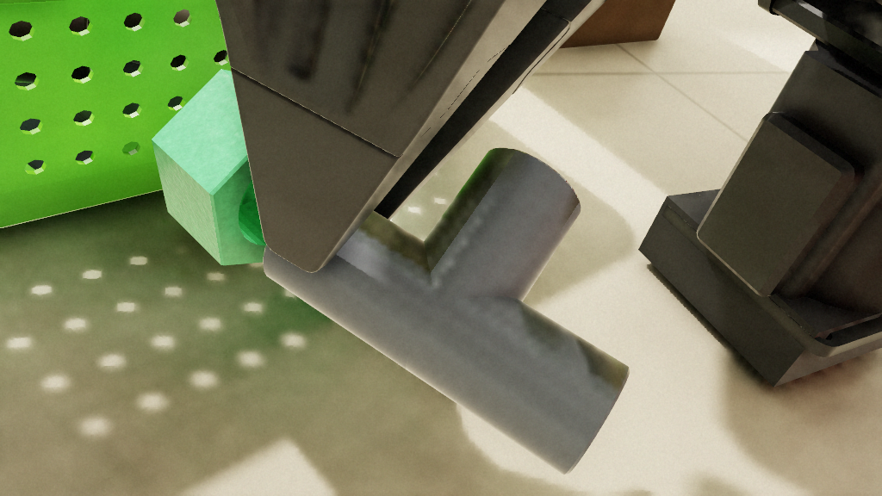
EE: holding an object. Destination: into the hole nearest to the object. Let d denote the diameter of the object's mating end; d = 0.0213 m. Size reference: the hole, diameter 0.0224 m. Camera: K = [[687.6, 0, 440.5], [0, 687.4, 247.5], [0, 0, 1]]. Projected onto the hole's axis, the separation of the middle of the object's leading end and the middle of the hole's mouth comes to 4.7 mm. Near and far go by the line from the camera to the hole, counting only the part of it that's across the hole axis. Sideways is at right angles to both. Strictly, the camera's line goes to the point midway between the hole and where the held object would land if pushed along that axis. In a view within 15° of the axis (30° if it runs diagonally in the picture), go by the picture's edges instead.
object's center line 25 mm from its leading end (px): [405, 298]
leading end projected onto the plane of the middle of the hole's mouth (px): [284, 217]
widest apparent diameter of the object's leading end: 112 px
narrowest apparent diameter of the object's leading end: 46 px
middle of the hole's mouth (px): [289, 196]

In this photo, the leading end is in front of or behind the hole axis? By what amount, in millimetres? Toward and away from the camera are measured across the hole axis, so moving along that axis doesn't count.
behind, 3.2 mm
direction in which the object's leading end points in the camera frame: [-0.83, -0.51, 0.23]

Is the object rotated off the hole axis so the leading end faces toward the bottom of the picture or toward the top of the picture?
down

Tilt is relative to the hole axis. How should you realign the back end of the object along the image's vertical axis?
Tilt it down

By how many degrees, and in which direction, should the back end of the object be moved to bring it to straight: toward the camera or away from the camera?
11°, toward the camera
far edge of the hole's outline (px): [314, 219]
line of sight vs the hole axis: 52 deg
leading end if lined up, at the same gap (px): [304, 210]
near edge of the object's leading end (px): [280, 212]
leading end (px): [299, 230]
